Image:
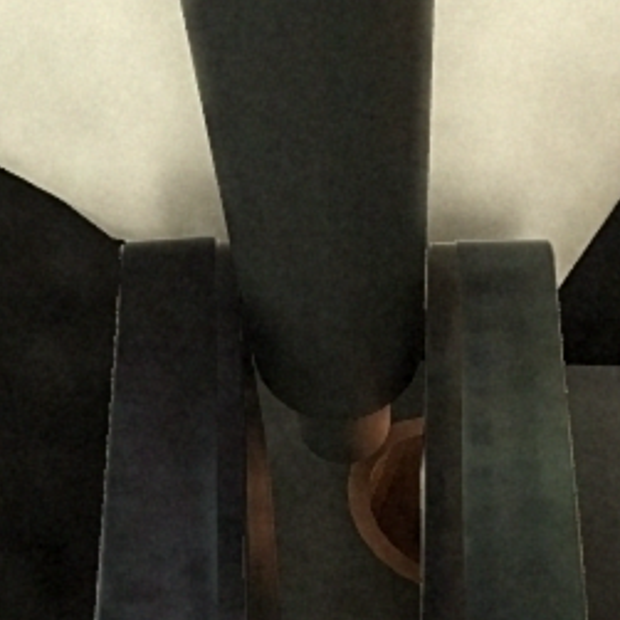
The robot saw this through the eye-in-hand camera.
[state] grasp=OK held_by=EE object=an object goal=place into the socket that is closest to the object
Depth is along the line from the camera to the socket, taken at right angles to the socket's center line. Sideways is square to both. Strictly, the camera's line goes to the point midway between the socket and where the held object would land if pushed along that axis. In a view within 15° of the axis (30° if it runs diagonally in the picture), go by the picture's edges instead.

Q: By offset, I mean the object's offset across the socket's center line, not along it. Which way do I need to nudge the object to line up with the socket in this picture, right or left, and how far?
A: Right, 8.5 mm

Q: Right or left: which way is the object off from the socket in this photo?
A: It's off to the left.

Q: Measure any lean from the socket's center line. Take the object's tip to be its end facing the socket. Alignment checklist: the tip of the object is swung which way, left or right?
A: right

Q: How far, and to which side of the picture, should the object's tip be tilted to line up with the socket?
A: 7° to the left

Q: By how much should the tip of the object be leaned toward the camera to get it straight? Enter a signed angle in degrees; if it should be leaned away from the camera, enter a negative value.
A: 18°

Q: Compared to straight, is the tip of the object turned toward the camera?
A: No

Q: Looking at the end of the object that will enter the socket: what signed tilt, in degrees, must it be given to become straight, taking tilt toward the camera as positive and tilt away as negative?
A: 18°
